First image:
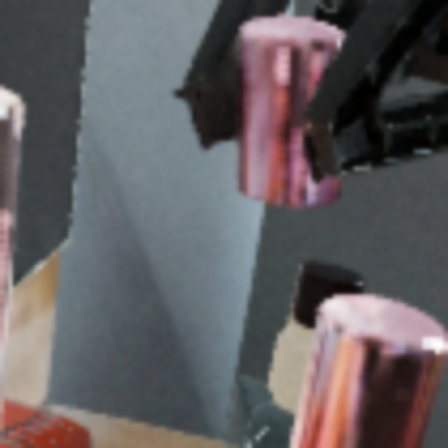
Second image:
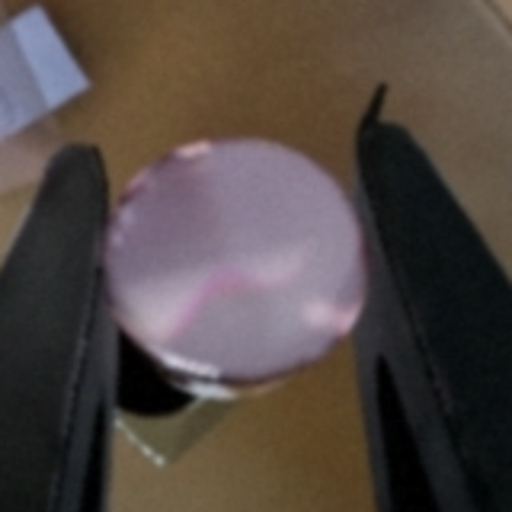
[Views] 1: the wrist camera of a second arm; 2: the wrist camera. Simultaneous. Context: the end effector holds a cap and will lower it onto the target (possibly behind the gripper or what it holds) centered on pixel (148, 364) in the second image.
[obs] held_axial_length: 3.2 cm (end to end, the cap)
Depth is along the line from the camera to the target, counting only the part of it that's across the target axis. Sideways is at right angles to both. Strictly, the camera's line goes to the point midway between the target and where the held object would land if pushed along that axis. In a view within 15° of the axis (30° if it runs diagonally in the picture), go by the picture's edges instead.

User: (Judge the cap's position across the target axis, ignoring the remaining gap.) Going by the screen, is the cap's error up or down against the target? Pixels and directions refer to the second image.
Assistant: The error is up on the screen.

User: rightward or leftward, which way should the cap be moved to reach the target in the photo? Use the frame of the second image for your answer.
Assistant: leftward

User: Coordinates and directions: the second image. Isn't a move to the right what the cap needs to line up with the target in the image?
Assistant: No

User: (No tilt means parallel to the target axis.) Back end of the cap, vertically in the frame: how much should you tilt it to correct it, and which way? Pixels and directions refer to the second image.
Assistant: 9°, down

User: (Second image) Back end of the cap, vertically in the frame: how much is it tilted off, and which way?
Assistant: 9°, up

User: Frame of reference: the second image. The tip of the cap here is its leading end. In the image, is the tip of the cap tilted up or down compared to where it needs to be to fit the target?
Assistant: down
